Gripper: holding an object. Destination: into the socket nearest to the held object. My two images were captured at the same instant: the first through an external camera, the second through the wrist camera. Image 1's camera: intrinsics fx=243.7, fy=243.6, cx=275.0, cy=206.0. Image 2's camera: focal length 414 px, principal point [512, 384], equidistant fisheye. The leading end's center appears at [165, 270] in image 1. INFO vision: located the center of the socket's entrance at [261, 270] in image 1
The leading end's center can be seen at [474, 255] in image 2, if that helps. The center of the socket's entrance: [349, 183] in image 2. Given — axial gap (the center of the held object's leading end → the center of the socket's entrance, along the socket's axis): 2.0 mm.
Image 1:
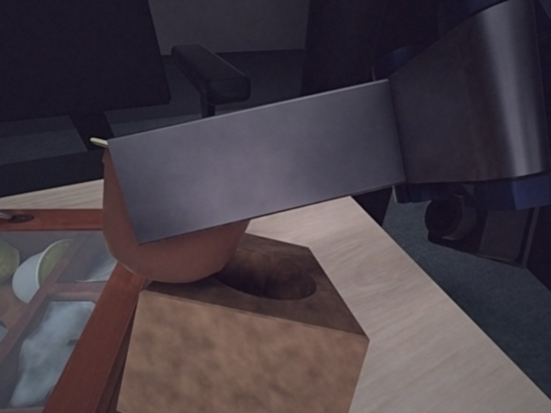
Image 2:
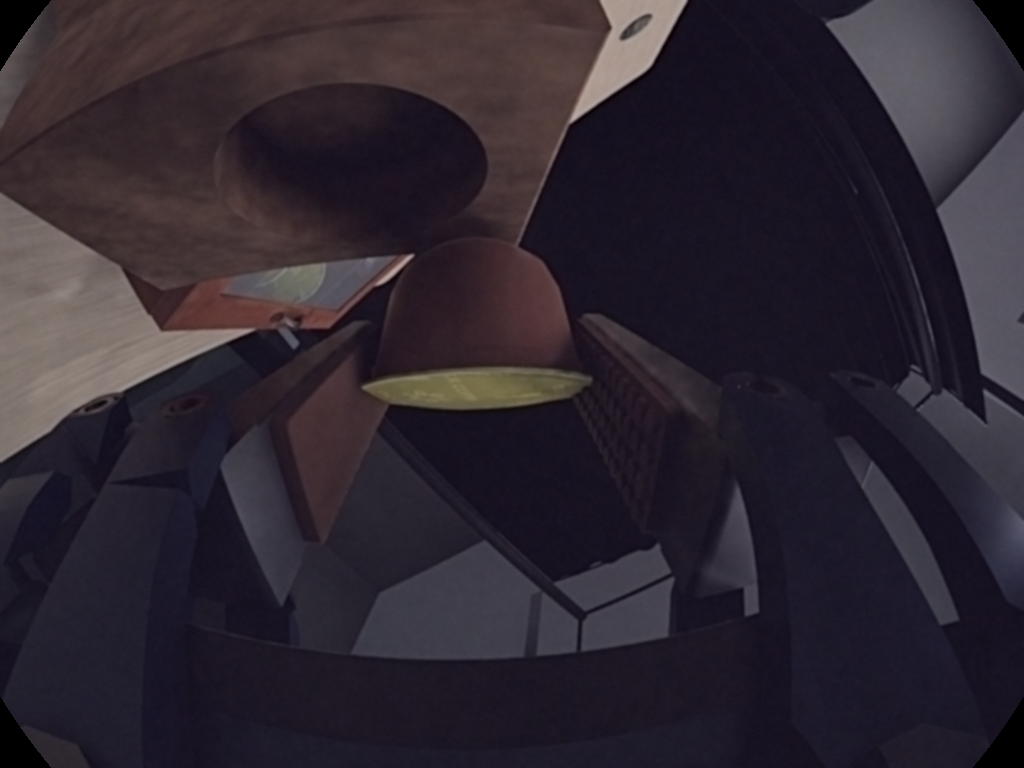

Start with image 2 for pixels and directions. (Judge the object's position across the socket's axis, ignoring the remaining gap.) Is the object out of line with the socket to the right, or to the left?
right

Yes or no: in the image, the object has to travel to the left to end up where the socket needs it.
Yes

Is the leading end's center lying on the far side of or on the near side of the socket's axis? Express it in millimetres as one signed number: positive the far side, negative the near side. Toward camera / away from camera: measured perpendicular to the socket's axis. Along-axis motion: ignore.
31.4

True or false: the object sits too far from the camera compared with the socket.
True

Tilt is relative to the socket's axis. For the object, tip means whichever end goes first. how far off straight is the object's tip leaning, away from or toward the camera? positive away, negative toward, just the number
+3°

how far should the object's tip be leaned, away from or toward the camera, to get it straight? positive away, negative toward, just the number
-3°

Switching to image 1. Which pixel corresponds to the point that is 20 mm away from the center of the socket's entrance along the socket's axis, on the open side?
[272, 226]

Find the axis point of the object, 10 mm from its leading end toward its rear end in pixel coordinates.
[173, 241]

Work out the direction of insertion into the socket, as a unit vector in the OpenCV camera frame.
[-0.24, 0.97, 0.09]

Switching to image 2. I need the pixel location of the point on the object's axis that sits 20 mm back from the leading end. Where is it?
[476, 333]

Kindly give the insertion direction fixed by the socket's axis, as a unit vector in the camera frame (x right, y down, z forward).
[-0.10, -0.99, 0.09]

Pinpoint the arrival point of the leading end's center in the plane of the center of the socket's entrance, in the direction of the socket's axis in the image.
[474, 248]

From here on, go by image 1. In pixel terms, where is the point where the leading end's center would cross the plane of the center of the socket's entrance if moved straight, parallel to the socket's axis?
[164, 276]
